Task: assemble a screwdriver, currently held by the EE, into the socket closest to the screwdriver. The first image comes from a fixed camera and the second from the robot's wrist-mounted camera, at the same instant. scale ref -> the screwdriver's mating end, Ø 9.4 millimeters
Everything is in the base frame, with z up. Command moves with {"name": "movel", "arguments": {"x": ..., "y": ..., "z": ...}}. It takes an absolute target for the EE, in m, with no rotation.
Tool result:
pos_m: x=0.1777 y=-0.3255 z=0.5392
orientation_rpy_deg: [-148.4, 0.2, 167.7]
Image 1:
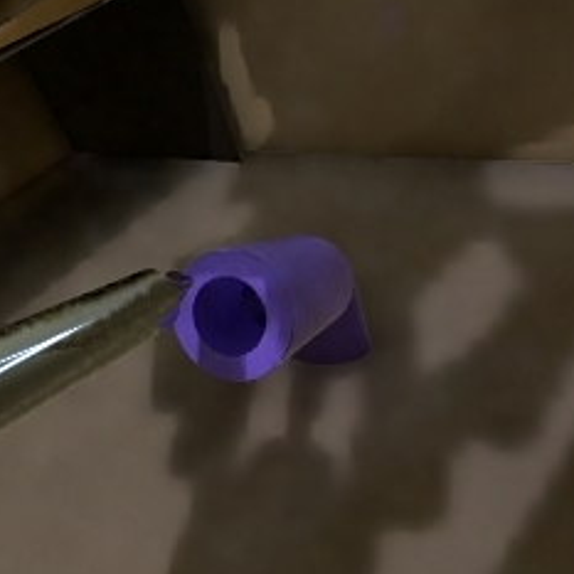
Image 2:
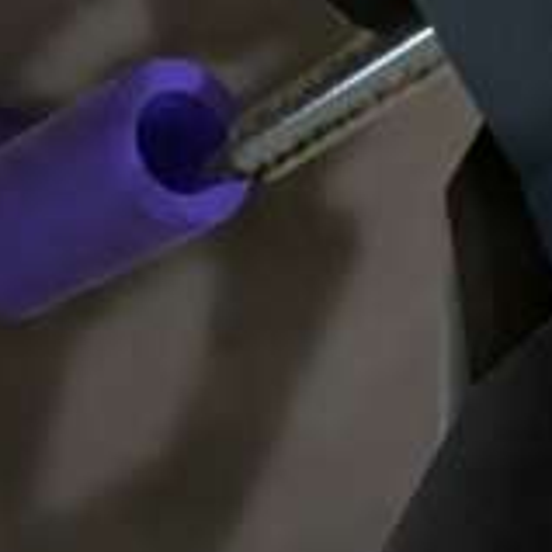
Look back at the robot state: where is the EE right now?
x=0.1777 y=-0.3255 z=0.5392

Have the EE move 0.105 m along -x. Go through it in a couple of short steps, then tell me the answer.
Now at x=0.1777 y=-0.3255 z=0.5392
Move by x=-0.1050 y=0.0000 z=0.0000
x: 0.1777 - 0.1050 = 0.0727
y: -0.3255 + 0.0000 = -0.3255
z: 0.5392 + 0.0000 = 0.5392
Final answer: {"name": "movel", "arguments": {"x": 0.0727, "y": -0.3255, "z": 0.5392}}

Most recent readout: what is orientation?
[-148.4, 0.2, 167.7]
